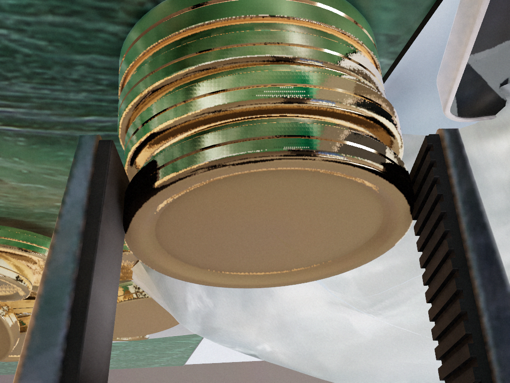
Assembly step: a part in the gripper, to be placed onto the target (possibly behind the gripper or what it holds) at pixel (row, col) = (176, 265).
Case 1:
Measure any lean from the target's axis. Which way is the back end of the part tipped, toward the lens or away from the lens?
Toward the lens
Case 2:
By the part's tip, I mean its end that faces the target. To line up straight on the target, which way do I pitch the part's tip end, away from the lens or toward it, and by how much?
Toward the lens, 8°
